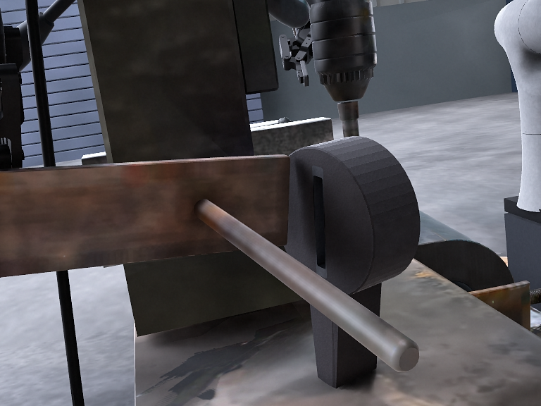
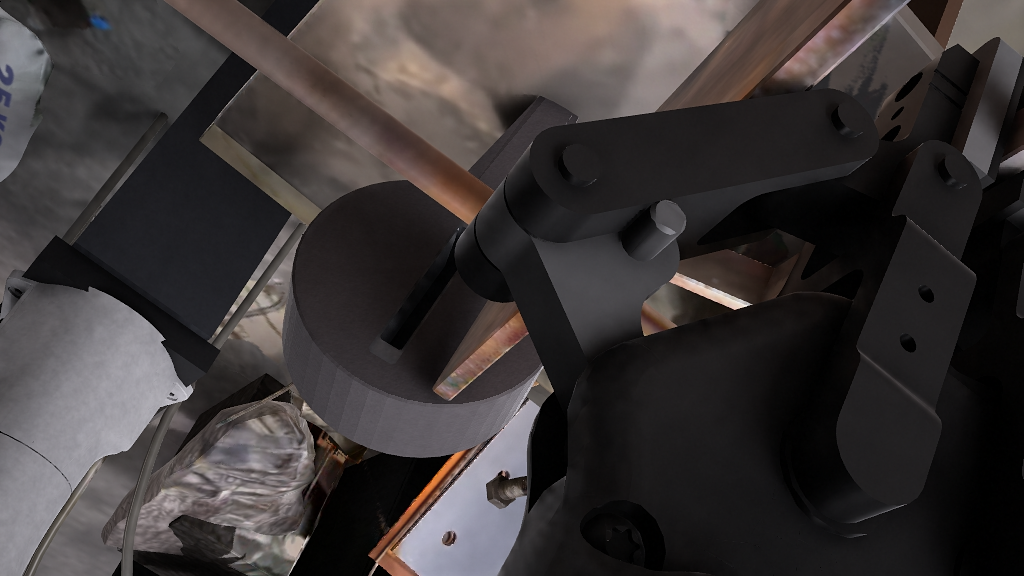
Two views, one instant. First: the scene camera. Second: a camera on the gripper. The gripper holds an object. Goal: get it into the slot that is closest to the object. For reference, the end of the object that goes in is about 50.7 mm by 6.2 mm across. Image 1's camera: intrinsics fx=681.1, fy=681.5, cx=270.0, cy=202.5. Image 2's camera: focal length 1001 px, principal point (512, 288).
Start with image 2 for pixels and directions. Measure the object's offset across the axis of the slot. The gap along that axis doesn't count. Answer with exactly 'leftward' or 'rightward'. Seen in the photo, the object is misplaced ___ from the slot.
rightward
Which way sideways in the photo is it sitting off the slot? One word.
right
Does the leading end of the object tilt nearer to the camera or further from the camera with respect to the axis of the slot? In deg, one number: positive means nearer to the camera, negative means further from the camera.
-8.2
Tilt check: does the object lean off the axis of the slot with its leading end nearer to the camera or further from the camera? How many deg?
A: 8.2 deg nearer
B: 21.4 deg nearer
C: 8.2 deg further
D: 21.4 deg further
C
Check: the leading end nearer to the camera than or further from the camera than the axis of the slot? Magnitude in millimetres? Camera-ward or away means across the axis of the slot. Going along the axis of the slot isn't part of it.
12.9 mm nearer
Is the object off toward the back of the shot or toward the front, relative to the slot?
Toward the front
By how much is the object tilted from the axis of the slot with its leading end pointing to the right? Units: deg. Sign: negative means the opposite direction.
-9.2
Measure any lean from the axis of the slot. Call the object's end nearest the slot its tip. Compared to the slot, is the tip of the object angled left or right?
Left.
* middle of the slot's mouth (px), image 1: (319, 223)
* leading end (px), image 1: (287, 200)
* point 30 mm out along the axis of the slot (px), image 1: (275, 237)
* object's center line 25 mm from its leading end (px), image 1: (245, 203)
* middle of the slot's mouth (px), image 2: (432, 284)
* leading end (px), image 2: (480, 330)
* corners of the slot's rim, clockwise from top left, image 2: (460, 224), (480, 236), (400, 350), (378, 338)
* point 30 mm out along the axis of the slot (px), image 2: (454, 223)
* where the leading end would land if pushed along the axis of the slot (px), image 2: (476, 340)
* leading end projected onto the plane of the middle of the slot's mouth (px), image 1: (295, 198)
